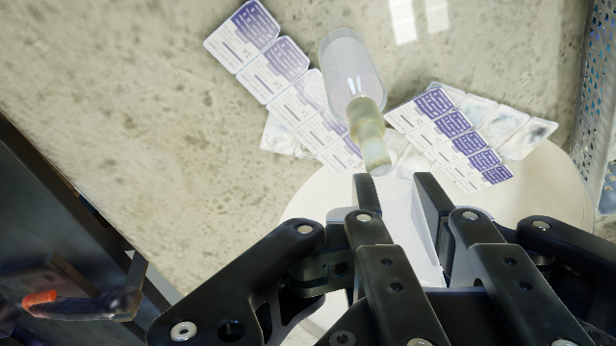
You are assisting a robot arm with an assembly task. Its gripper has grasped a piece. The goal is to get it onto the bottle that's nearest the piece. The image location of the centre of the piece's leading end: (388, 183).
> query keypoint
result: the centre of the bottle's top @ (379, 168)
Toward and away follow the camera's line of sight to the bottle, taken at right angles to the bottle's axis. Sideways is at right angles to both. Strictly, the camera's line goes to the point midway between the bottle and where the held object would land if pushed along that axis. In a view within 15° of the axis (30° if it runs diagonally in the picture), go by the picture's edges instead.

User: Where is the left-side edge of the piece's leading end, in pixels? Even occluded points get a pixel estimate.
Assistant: (363, 189)

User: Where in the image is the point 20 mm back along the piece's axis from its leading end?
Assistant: (396, 218)

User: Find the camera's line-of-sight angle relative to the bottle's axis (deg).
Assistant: 42

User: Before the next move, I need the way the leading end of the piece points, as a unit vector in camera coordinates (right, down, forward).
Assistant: [-0.01, -0.65, 0.76]

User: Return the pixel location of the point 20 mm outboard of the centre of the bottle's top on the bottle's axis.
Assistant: (389, 198)

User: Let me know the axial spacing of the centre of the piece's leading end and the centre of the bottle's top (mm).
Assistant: 12.9

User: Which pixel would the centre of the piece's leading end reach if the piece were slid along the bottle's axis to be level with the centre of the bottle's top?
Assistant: (382, 164)

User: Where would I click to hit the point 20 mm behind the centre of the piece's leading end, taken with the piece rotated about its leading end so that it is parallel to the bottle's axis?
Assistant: (399, 217)

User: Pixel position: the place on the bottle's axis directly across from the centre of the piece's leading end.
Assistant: (385, 187)

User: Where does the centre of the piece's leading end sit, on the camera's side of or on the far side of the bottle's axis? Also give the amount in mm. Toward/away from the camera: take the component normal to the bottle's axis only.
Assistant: 1.7 mm to the camera's side

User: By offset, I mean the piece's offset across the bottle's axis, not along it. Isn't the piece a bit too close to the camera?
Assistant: Yes

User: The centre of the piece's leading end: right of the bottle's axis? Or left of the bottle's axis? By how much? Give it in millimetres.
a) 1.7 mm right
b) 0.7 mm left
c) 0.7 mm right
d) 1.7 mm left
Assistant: a

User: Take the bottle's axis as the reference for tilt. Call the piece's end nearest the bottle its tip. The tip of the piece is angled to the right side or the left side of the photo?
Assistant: It is angled to the right side.

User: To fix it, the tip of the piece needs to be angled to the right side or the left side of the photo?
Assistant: It needs to be angled to the left side.
